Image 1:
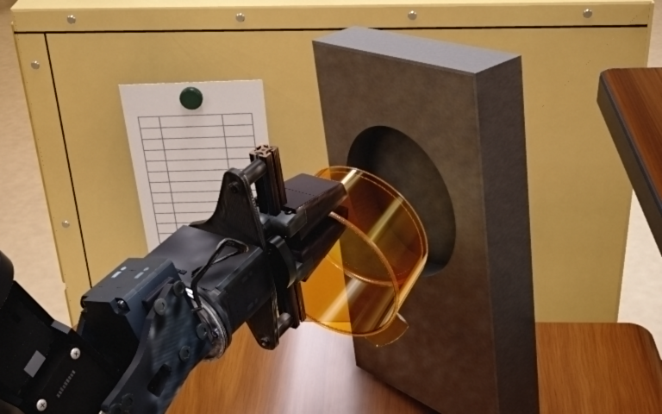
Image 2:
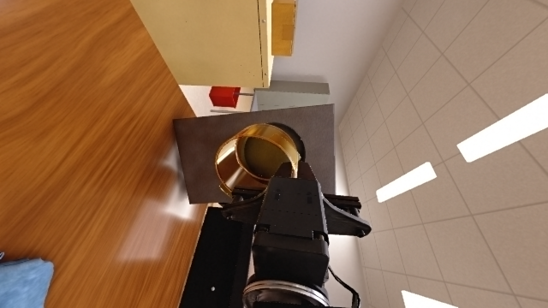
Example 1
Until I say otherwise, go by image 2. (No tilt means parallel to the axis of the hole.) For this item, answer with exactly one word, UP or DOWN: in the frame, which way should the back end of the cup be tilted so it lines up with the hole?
UP

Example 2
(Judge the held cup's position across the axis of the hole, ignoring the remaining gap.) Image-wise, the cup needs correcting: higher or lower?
Lower

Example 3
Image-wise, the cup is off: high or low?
High

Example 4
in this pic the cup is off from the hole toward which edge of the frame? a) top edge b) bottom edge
a

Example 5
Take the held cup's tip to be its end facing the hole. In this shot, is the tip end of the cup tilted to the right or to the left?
It's tilted to the right.

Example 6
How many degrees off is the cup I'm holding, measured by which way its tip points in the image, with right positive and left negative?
10°

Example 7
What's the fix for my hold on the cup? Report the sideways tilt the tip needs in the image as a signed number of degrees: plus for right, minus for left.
-10°

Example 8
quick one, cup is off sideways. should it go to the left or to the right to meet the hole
to the right

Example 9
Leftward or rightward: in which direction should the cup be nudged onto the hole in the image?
Rightward
